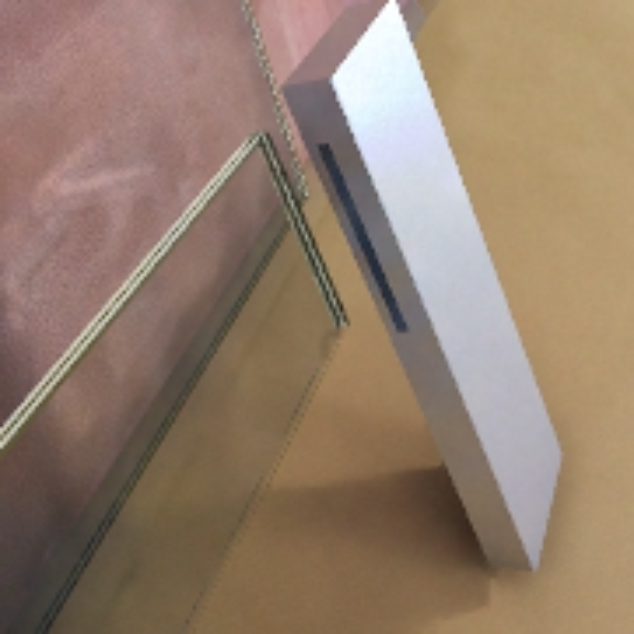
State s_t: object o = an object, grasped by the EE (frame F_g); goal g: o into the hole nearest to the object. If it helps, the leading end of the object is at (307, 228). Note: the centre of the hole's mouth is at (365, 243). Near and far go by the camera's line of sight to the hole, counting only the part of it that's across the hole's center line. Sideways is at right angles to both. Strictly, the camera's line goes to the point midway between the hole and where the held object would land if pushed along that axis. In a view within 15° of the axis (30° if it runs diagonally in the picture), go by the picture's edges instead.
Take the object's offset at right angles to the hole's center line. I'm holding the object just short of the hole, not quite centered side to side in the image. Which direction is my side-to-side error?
Leftward.
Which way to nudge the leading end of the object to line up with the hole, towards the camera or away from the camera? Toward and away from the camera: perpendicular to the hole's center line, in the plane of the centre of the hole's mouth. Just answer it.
Away
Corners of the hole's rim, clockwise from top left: (316, 145), (328, 143), (409, 332), (397, 332)
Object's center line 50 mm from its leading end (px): (196, 401)
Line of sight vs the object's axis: 45°
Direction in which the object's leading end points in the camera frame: [0.41, -0.51, 0.75]
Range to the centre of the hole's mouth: 20.3 cm
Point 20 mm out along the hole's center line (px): (332, 303)
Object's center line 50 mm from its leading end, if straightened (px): (196, 404)
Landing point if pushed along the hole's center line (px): (321, 206)
